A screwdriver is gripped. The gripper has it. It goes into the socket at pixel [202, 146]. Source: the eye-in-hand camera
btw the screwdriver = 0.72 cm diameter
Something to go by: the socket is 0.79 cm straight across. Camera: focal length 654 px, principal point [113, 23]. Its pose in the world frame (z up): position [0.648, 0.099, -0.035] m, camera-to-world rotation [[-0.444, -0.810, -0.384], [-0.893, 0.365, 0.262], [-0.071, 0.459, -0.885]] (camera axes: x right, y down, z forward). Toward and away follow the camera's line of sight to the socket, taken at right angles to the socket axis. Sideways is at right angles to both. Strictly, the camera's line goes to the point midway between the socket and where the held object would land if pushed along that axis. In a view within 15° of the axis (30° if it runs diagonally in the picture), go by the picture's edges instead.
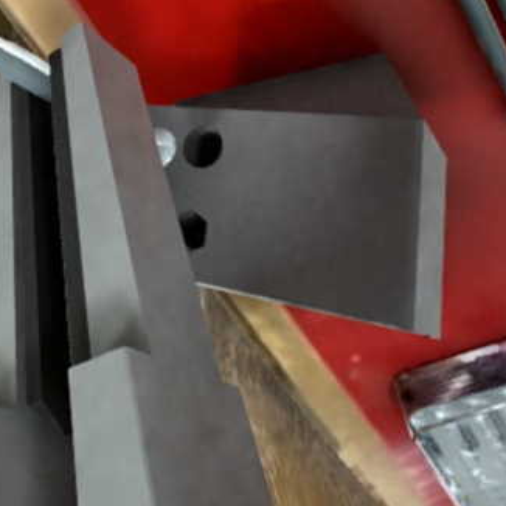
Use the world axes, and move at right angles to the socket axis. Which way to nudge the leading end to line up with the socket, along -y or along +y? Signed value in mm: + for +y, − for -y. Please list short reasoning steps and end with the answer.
Move down in the image ≈ -4.3 mm, along [-0.42, 0.74, 0.53]
Move farther from the camera ≈ -3.9 mm, along [0.31, 0.66, -0.68]
y: -4.3 × 0.74 + -3.9 × 0.66 = -5.8 mm
=> -5.8

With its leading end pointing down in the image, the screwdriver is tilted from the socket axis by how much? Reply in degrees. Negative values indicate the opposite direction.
1

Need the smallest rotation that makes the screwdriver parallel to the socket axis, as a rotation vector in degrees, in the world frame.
[2, -5, -2]

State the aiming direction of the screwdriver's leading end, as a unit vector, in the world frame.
[-0.89, -0.18, -0.43]

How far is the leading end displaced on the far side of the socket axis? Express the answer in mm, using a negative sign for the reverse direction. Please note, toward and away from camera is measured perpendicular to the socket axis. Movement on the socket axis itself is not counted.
3.9

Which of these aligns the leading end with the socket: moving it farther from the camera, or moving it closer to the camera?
closer

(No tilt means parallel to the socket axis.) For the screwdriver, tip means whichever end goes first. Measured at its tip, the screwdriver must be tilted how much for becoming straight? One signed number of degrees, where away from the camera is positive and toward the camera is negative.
+6°

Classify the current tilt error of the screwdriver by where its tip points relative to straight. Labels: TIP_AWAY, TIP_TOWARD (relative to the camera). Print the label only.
TIP_TOWARD

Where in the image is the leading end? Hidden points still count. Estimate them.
[160, 149]

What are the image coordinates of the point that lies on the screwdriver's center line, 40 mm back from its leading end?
[2, 53]

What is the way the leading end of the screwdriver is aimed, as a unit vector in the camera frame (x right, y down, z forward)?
[0.58, 0.45, 0.67]

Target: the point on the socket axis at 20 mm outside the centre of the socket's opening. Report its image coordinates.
[147, 112]

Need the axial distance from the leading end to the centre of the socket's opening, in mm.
5.5 mm

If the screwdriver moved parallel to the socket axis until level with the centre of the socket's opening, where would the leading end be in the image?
[174, 157]
